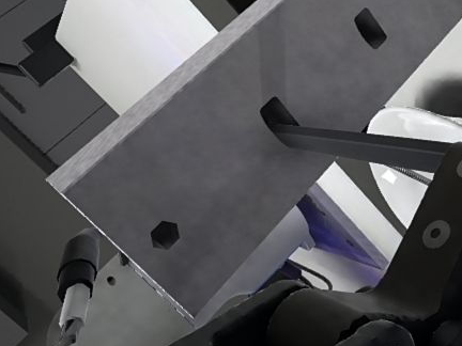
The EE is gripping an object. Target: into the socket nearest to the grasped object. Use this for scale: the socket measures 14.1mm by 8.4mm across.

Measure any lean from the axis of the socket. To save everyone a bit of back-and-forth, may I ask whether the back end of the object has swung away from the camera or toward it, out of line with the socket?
Away

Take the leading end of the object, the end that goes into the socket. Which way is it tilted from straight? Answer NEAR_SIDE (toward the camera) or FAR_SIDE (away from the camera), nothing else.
NEAR_SIDE

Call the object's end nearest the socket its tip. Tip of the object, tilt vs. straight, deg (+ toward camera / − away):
10.7°

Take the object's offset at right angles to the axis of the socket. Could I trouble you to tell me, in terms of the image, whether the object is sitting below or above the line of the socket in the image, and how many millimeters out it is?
Below, 4.5 mm

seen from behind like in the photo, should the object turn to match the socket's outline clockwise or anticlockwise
clockwise
